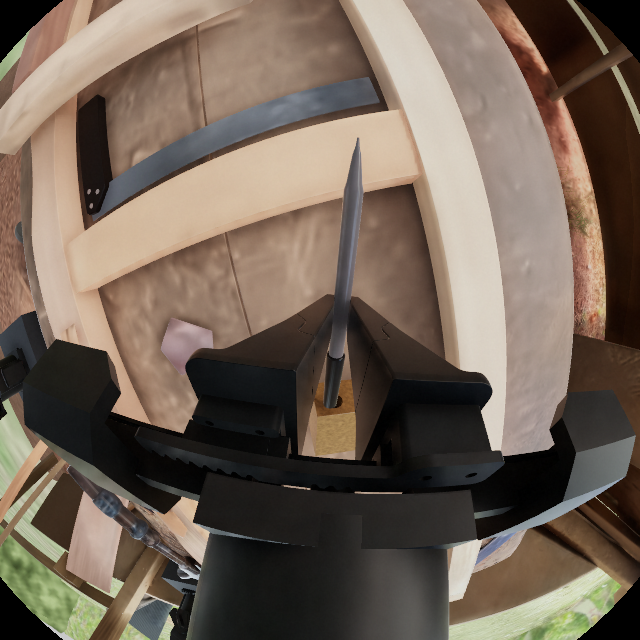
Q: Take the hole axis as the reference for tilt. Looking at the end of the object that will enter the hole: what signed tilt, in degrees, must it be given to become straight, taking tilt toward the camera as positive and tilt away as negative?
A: 2°
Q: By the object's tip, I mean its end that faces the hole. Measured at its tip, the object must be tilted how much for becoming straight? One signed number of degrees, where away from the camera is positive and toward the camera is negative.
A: -2°
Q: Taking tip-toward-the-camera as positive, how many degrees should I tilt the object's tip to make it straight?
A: 2 degrees
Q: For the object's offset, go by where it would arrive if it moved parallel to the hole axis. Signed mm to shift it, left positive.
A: -2.2 mm
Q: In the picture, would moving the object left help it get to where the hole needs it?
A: No
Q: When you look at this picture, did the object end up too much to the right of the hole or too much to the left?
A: left
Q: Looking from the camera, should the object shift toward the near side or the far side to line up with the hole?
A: Far side
